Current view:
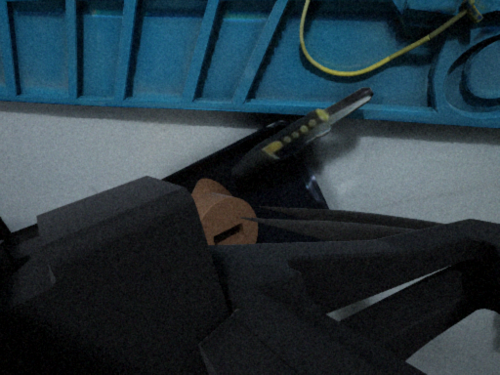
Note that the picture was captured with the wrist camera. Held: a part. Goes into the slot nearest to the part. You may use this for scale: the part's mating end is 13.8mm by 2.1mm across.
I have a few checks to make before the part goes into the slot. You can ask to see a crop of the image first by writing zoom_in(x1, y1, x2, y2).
zoom_in(180, 130, 350, 300)
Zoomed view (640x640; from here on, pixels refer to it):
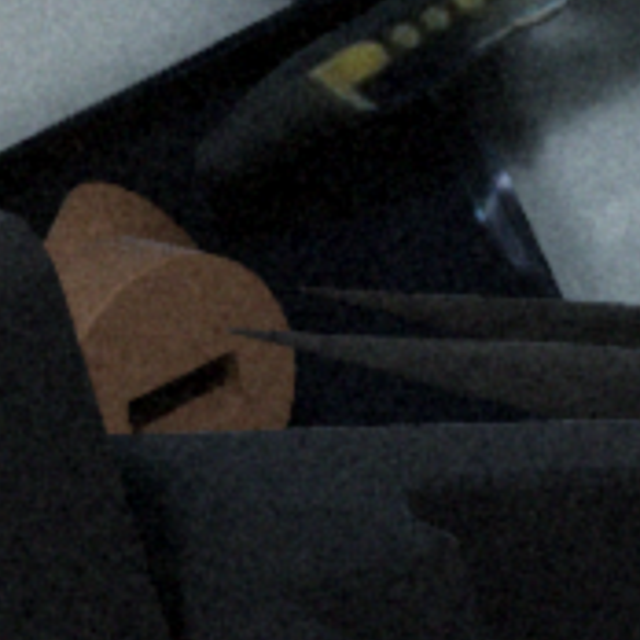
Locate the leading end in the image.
(264, 308)
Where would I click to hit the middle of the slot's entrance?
(187, 399)
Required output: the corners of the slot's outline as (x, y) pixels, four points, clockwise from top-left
(125, 404), (235, 348), (244, 394), (136, 452)
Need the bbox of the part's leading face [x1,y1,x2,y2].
[226, 285, 299, 333]
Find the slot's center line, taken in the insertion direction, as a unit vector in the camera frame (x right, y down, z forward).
[-0.64, -0.11, 0.76]
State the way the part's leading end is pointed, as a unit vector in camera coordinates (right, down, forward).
[-0.74, -0.06, 0.67]
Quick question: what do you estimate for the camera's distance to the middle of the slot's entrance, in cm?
15.1 cm
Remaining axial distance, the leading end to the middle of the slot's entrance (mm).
16 mm
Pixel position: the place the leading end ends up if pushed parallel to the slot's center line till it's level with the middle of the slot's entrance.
(187, 287)
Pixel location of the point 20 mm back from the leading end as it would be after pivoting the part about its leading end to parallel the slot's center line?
(381, 340)
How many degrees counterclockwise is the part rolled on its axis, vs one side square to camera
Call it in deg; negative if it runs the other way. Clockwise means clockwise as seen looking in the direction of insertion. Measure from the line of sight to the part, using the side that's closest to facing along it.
28.2
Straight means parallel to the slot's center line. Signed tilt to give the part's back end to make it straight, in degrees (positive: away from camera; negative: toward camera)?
-6.2°
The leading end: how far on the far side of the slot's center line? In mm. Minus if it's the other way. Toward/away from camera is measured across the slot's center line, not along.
-6
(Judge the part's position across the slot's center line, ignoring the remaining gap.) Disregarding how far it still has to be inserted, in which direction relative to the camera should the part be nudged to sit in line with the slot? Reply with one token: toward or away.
away
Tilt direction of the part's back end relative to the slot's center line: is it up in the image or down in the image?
up
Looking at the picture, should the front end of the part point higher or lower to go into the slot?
higher
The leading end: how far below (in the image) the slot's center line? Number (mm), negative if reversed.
-14
